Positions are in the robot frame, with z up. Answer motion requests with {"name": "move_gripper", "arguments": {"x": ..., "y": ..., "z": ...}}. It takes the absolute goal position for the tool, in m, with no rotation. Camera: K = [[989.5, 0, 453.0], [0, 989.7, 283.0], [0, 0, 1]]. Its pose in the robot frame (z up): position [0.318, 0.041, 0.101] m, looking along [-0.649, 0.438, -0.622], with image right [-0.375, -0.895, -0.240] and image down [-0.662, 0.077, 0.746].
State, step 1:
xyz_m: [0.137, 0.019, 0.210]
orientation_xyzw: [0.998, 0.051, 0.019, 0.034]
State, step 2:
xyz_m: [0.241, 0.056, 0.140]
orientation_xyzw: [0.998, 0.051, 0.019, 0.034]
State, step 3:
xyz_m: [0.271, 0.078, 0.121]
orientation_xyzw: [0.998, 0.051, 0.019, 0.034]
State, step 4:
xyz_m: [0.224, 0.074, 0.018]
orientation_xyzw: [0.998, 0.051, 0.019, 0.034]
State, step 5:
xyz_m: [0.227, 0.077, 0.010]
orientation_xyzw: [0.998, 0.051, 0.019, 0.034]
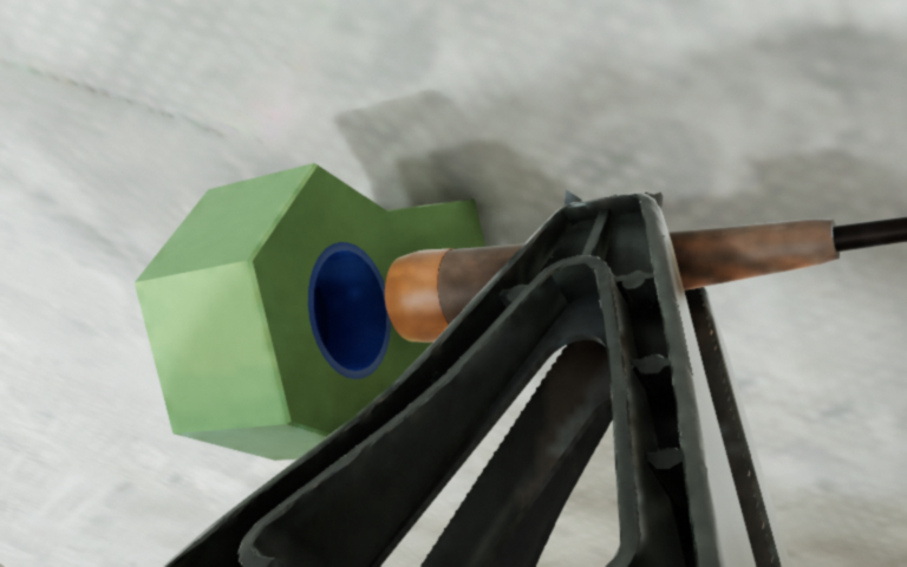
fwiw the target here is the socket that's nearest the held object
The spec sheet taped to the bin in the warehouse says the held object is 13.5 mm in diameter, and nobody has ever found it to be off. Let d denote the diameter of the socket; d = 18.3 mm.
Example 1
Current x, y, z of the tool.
[0.227, 0.077, 0.010]
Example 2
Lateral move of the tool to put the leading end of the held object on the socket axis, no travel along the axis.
{"name": "move_gripper", "arguments": {"x": 0.228, "y": 0.077, "z": 0.012}}
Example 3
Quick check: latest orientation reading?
[0.998, 0.051, 0.019, 0.034]
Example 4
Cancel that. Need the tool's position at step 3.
[0.271, 0.078, 0.121]
